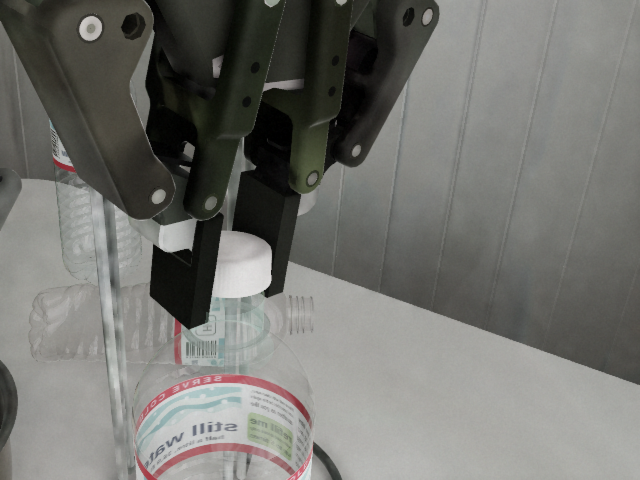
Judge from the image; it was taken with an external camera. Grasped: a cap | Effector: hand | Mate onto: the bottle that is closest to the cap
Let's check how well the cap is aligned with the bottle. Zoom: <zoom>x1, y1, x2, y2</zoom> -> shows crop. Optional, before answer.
<zoom>140, 180, 300, 340</zoom>
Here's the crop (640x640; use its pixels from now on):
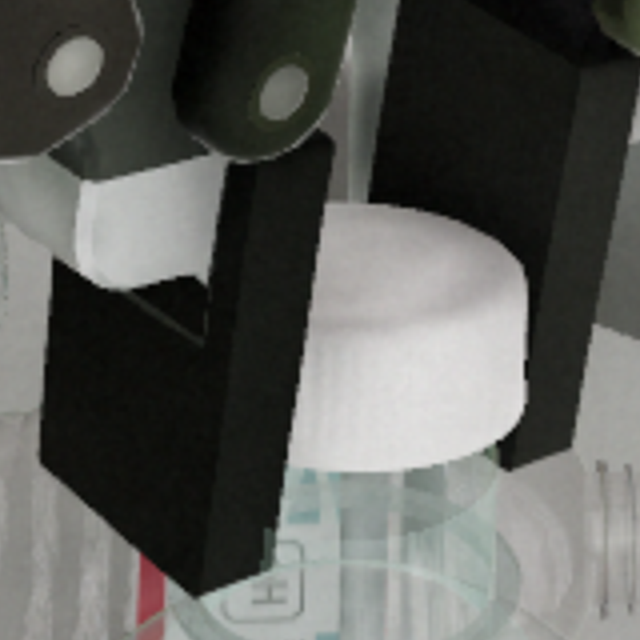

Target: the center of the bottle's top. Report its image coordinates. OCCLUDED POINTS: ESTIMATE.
[346, 573]

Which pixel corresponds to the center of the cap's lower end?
[351, 392]

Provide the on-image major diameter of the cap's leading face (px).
347

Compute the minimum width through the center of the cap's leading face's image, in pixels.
150

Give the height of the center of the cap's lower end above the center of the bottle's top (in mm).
14.5

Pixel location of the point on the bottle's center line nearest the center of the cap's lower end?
[349, 419]

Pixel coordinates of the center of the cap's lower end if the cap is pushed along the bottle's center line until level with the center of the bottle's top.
[348, 544]

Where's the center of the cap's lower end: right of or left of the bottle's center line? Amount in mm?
0.1 mm right

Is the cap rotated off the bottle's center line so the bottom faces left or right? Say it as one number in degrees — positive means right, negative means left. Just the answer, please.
-1

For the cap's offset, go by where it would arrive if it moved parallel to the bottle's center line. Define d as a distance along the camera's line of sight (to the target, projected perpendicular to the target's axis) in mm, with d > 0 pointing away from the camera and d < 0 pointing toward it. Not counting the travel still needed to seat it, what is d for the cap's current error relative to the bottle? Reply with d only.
4.1

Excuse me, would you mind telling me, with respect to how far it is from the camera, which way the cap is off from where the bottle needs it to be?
Too far from the camera

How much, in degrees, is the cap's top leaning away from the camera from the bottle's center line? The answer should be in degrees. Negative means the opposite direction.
5
